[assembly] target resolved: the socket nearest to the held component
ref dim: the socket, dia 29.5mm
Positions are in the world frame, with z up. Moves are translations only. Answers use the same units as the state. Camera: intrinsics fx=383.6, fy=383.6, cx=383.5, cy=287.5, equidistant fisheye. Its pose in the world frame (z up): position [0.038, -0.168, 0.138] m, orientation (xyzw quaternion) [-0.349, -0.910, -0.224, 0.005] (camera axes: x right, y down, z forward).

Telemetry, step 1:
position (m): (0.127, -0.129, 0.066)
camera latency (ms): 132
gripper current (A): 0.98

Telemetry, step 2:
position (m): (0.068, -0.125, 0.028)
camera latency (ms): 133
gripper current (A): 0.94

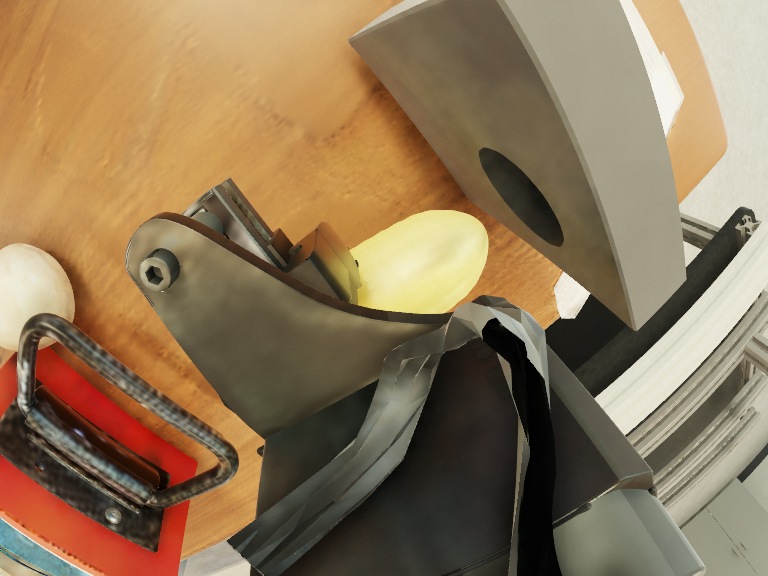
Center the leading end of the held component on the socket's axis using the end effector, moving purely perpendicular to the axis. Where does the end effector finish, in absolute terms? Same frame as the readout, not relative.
(0.068, -0.131, 0.042)
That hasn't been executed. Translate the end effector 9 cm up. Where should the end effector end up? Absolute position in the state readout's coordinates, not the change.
(0.068, -0.125, 0.118)
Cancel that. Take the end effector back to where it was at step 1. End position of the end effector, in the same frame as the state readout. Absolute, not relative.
(0.127, -0.129, 0.066)
